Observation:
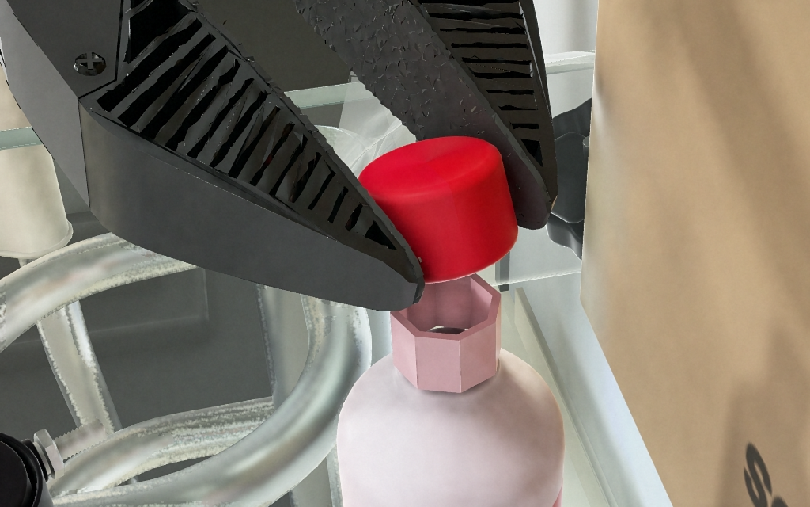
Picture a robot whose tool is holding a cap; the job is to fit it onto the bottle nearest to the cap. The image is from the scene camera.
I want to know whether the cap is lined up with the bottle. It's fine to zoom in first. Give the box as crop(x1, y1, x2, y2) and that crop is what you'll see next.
crop(300, 160, 560, 420)
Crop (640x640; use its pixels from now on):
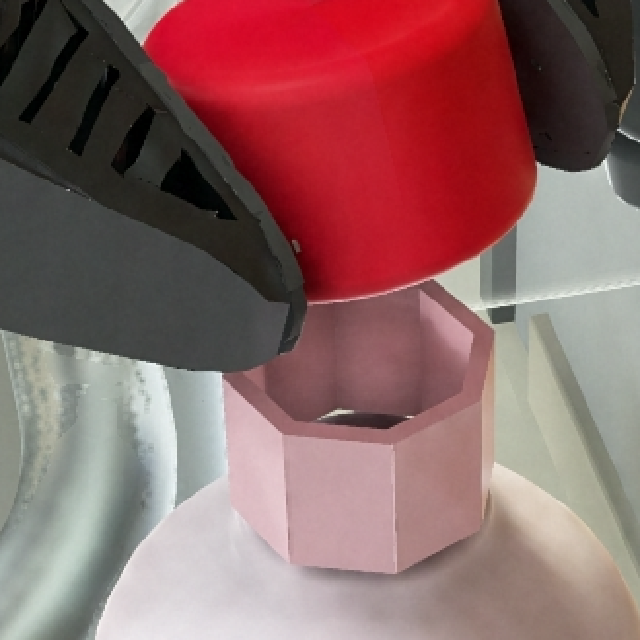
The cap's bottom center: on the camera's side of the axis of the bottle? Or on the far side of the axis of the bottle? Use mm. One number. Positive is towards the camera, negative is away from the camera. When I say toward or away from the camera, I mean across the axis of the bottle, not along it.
0.2
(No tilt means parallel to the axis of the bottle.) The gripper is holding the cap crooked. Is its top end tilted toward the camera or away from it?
away
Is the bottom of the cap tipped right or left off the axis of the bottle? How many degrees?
10 degrees right
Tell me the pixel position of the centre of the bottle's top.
(361, 352)
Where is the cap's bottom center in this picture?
(360, 223)
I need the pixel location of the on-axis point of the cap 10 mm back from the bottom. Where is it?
(329, 85)
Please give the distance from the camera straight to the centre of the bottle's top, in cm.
20.4 cm
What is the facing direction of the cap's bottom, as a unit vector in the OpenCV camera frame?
[0.22, 0.88, 0.42]
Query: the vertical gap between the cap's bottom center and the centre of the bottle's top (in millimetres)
11.2
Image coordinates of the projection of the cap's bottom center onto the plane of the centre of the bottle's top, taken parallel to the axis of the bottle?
(365, 354)
